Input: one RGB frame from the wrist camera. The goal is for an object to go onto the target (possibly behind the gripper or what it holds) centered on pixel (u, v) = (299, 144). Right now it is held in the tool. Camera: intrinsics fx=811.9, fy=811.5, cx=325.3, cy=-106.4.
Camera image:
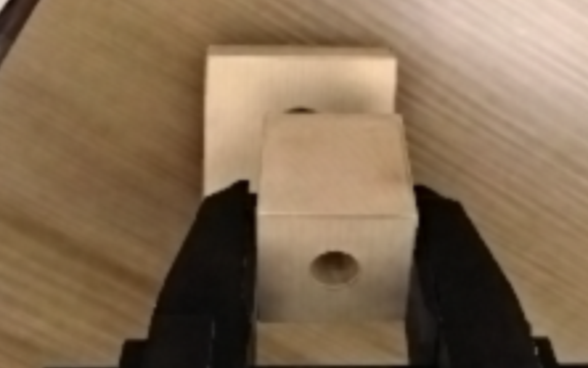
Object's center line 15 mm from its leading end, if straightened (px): (336, 193)
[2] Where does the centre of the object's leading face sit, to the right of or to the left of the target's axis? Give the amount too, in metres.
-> 0.0064 m right
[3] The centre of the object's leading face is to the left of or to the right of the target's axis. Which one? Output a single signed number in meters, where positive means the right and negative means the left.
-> +0.0064
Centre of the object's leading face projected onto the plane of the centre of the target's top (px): (326, 143)
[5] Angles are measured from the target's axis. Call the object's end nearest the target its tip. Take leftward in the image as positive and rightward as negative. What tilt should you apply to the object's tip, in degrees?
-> 5°
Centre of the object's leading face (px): (330, 163)
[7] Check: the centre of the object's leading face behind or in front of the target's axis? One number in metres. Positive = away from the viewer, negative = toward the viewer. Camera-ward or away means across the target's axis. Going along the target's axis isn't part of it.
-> +0.0009
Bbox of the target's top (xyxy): [201, 55, 398, 230]
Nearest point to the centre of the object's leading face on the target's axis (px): (302, 163)
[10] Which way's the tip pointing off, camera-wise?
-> Toward the camera.
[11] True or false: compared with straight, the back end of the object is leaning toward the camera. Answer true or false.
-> false
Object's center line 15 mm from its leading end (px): (332, 214)
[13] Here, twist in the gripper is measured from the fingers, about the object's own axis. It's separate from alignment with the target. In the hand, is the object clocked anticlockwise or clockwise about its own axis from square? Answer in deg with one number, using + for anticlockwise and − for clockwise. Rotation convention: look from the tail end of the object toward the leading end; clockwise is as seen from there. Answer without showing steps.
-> 0
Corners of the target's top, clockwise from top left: (204, 55), (398, 56), (391, 229), (201, 230)
